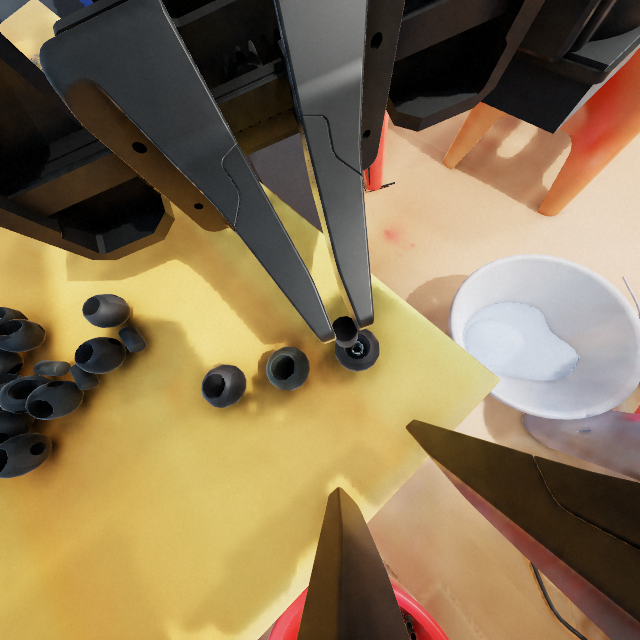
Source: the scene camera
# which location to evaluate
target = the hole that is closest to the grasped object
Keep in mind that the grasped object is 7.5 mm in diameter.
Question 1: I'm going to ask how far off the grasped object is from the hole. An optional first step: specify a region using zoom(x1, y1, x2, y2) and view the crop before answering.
zoom(300, 290, 400, 390)
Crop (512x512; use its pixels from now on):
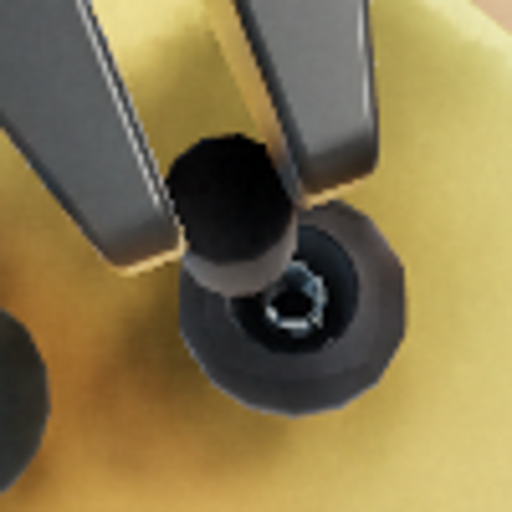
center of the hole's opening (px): (290, 288)
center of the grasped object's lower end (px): (236, 239)
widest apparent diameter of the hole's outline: 128 px
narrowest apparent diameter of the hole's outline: 124 px
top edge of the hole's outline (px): (287, 226)
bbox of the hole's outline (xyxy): [227, 226, 354, 351]
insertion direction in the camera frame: [0.16, 0.25, 0.96]
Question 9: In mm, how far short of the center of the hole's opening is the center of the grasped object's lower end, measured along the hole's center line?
Hard to tell from nearly end-on: roughly 5 to 16 mm. A side view would settle it.
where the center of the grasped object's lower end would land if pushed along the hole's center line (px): (241, 259)
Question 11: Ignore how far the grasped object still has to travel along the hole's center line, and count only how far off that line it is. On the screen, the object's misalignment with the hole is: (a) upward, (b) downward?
(a) upward
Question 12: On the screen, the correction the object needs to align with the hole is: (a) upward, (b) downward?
(b) downward
